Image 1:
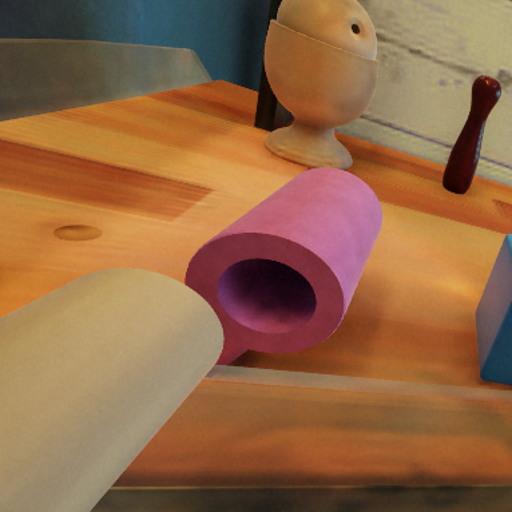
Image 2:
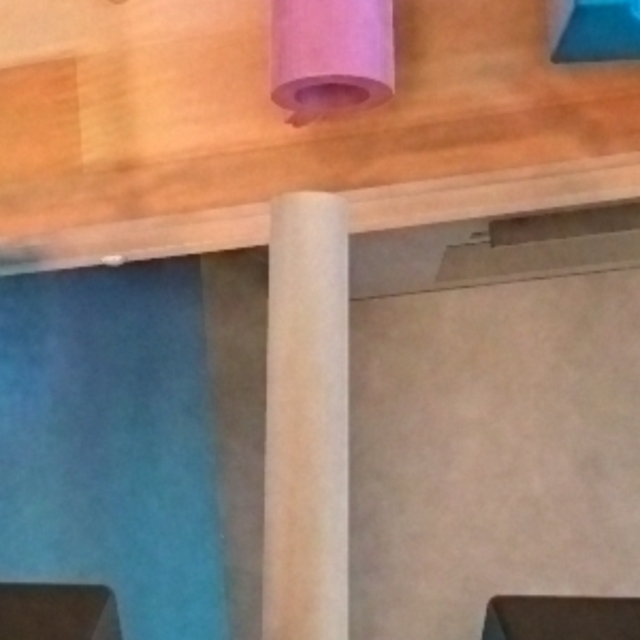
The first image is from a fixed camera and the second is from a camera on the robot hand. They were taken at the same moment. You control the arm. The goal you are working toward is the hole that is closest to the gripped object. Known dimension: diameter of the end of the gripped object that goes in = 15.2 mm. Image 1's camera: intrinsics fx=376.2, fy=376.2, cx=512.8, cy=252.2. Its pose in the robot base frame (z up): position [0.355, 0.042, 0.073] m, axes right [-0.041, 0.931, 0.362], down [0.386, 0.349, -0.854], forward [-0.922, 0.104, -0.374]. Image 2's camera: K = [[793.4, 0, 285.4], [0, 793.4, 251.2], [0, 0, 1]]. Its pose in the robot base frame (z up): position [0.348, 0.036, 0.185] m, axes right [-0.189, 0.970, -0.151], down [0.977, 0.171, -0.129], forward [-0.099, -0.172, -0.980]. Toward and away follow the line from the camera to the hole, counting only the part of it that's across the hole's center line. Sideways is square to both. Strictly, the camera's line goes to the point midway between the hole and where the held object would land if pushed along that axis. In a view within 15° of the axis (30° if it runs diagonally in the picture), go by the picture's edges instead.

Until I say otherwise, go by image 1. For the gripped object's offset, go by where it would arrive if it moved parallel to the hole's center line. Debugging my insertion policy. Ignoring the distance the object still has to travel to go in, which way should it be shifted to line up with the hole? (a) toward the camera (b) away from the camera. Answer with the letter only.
b
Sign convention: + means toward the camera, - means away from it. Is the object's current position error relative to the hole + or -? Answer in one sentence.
The error is +.
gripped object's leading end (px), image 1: (148, 328)
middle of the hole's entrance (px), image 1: (268, 297)
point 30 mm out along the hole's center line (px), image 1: (150, 449)
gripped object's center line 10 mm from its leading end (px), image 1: (61, 395)
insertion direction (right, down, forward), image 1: [-0.14, -0.45, 0.88]
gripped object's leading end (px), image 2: (309, 200)
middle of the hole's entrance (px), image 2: (331, 96)
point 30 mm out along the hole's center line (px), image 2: (333, 237)
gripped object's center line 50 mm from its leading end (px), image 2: (305, 467)
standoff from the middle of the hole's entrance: 24.4 mm
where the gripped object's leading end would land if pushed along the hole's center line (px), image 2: (308, 78)
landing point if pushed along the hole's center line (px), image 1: (252, 236)
